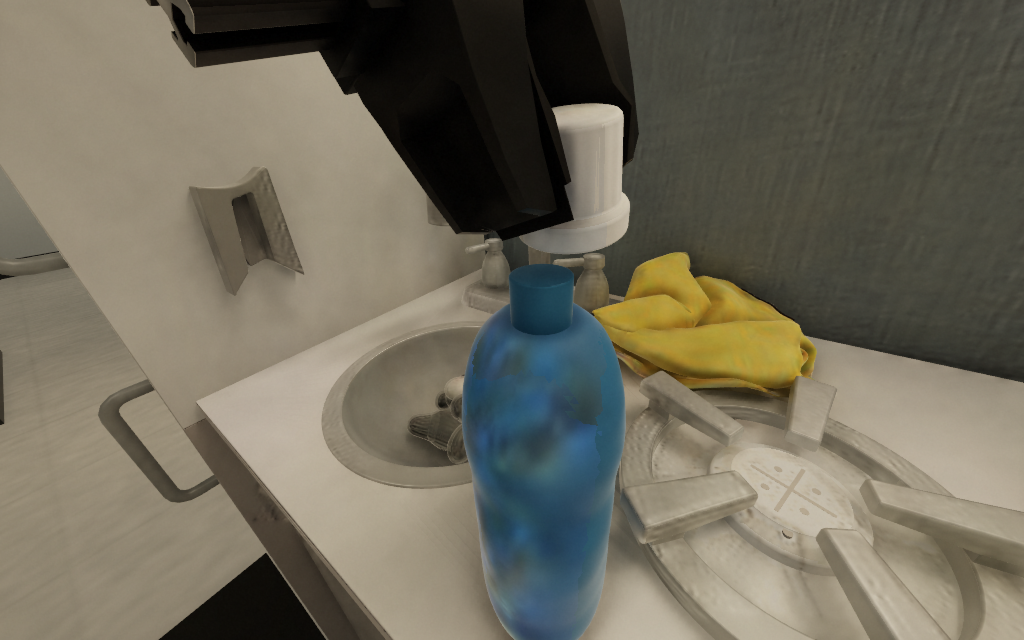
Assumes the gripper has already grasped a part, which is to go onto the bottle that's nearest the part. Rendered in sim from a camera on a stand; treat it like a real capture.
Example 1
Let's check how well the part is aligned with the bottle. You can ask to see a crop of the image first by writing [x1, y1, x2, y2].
[380, 50, 690, 360]
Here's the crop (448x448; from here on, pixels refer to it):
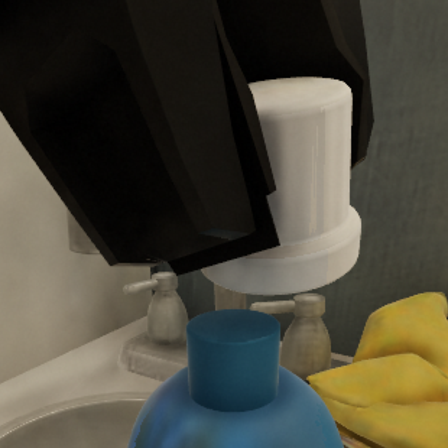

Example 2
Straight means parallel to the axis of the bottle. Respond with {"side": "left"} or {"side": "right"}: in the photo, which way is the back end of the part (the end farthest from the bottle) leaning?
{"side": "left"}

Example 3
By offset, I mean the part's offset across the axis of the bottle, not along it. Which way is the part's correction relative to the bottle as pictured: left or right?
Left

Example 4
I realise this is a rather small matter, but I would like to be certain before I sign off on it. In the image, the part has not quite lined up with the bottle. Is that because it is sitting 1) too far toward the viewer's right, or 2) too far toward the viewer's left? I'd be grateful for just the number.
1

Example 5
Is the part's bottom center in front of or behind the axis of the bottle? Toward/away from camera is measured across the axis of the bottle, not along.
behind

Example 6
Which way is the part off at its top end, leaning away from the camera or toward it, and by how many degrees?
Toward the camera, 13°

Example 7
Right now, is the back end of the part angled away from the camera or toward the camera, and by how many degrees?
Toward the camera, 13 degrees

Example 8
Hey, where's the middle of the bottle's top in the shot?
x=232, y=323

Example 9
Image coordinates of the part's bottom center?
x=276, y=256

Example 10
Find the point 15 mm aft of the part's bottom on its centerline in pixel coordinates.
x=275, y=160

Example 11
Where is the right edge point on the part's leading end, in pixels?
x=357, y=251

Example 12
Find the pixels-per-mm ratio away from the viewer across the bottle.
2.2

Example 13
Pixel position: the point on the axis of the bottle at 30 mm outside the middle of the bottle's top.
x=232, y=113

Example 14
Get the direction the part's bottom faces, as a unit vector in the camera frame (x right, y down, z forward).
[0.13, 0.75, 0.65]

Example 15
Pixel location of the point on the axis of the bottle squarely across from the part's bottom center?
x=232, y=267

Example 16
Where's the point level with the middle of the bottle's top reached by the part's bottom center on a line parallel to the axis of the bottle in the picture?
x=274, y=310
